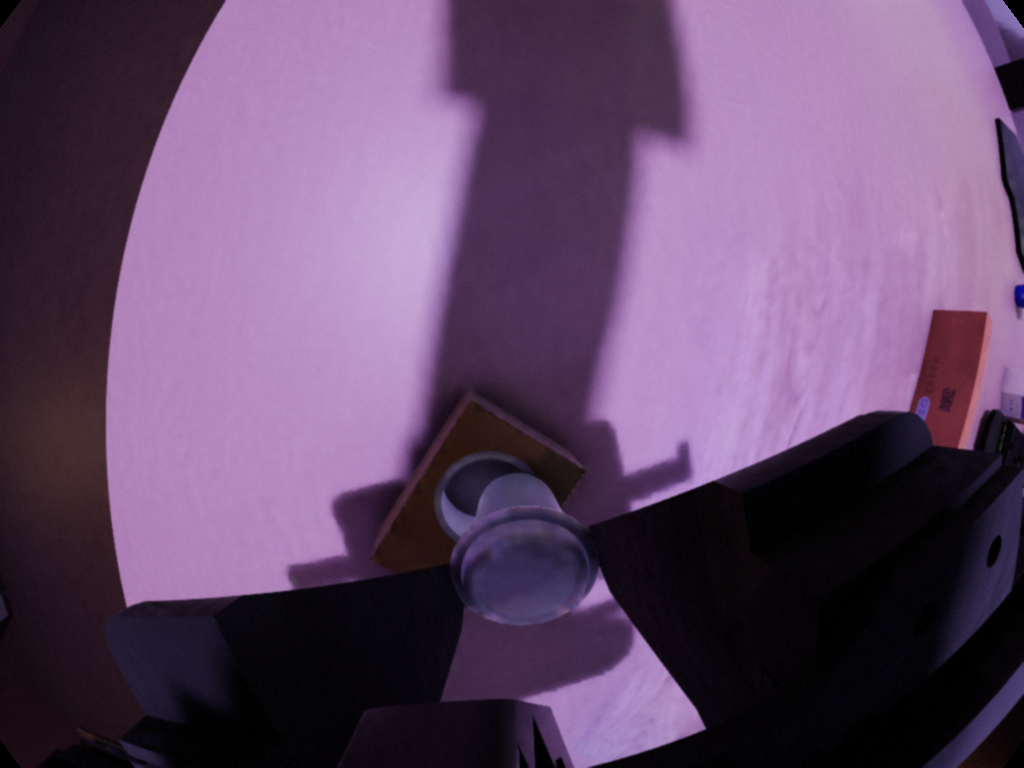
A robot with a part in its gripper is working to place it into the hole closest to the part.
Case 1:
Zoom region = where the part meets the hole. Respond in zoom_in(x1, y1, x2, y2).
zoom_in(350, 410, 640, 700)
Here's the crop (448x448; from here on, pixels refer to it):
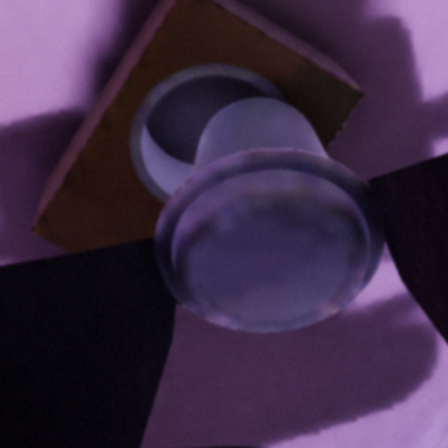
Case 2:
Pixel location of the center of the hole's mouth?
(214, 143)
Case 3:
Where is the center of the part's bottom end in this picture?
(257, 146)
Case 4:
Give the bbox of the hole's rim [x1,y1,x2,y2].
[141, 74, 286, 207]
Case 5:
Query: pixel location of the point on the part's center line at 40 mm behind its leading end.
(272, 263)
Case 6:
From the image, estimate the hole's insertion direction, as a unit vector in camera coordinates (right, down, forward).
[-0.14, -0.13, 0.98]
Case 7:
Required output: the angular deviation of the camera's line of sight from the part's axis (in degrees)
28.8°
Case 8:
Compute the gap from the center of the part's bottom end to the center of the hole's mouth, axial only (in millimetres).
1.5 mm
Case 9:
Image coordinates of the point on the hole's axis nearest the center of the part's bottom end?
(214, 146)
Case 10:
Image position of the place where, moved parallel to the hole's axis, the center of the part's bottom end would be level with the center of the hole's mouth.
(256, 144)
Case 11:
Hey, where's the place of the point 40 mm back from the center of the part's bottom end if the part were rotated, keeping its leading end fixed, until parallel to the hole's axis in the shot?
(294, 245)
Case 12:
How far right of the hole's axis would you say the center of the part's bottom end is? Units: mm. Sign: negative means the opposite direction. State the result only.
8.7
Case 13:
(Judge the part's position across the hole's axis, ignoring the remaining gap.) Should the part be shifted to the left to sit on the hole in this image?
Yes
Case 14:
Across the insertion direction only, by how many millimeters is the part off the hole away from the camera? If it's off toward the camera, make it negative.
+2.8 mm
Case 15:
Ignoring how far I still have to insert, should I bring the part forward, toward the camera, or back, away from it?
I should bring it forward.
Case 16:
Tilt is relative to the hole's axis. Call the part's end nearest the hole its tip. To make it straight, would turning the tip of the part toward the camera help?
No
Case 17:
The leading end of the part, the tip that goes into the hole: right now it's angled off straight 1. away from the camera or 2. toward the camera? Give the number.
2
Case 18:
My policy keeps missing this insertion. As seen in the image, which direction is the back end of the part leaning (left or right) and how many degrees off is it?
Left, 5.9 degrees
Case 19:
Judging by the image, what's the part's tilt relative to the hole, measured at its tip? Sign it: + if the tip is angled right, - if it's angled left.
5.9°
